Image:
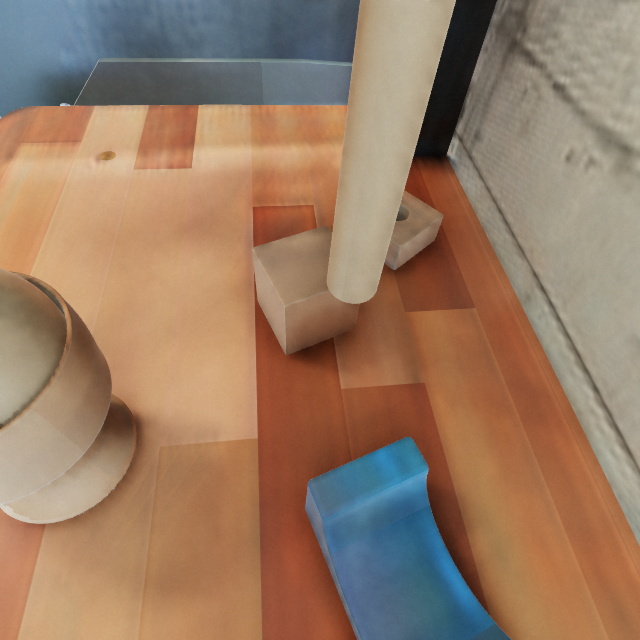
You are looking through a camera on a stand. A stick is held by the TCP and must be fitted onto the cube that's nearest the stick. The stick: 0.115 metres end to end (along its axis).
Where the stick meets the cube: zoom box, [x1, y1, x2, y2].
[150, 90, 510, 450]
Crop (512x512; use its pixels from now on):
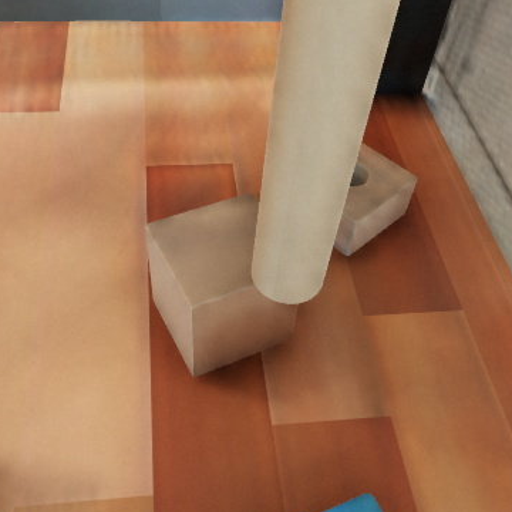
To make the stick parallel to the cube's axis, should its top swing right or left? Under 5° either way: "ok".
ok
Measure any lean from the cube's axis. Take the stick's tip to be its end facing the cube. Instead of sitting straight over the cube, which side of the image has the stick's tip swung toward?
Left
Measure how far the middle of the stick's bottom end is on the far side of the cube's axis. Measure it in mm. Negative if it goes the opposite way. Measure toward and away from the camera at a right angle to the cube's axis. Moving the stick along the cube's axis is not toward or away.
-13.8
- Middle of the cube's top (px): (223, 244)
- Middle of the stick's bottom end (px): (286, 276)
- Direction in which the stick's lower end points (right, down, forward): [-0.08, 0.58, 0.81]
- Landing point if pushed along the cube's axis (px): (283, 296)
